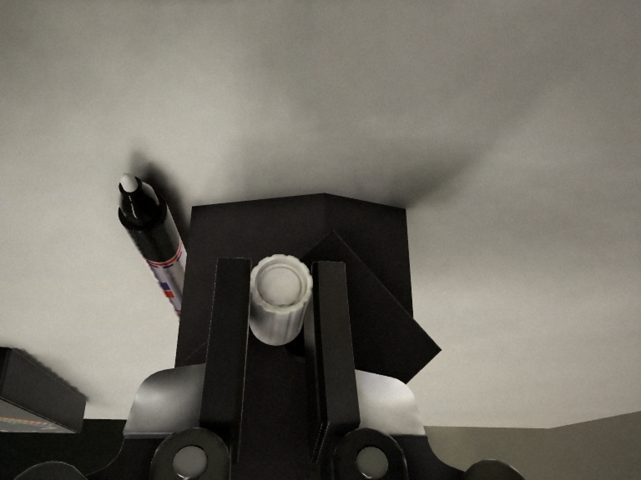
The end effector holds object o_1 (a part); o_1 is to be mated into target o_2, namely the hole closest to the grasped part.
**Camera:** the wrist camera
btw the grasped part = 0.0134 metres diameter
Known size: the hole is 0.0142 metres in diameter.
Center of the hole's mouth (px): (307, 334)
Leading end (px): (276, 319)
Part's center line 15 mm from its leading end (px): (278, 301)
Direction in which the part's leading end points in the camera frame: [-0.11, 0.39, 0.91]

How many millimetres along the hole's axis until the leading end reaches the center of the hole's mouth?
Hard to tell from nearly end-on: probably 0 to 7 mm. A look from the side would settle it.
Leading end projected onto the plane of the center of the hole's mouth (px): (276, 318)
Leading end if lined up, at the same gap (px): (307, 335)

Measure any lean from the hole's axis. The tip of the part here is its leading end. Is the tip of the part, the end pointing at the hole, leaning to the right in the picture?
No

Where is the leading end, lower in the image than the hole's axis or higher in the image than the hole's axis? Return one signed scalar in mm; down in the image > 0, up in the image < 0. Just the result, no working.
-4.0

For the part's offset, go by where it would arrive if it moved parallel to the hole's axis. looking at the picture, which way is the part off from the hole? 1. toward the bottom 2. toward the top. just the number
2

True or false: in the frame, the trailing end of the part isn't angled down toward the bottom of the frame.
True
